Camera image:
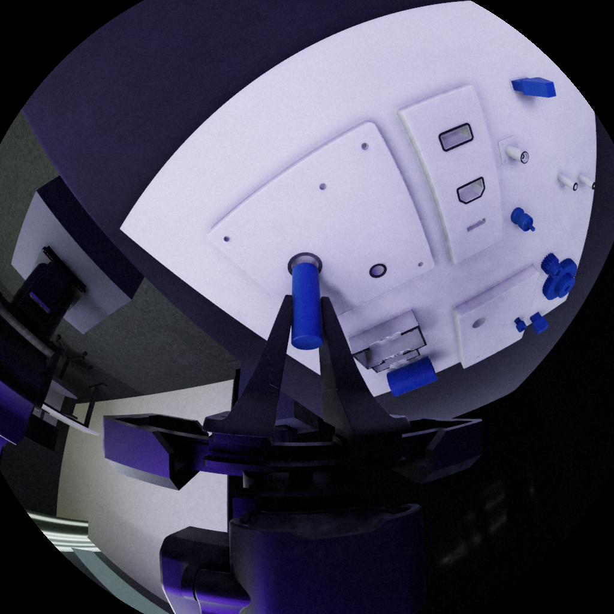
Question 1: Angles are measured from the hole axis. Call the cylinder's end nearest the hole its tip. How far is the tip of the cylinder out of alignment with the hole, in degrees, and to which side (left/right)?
3 degrees, right

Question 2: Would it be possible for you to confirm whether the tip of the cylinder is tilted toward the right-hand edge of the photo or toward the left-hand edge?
It is tilted toward the right-hand edge.

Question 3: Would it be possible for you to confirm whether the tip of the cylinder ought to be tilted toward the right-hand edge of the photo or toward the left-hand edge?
It ought to be tilted toward the left-hand edge.

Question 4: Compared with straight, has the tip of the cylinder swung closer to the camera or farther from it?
closer

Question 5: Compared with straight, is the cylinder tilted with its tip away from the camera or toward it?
It's tilted with its tip toward the camera.

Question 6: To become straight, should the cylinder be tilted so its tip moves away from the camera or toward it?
It should be tilted so its tip moves away from the camera.
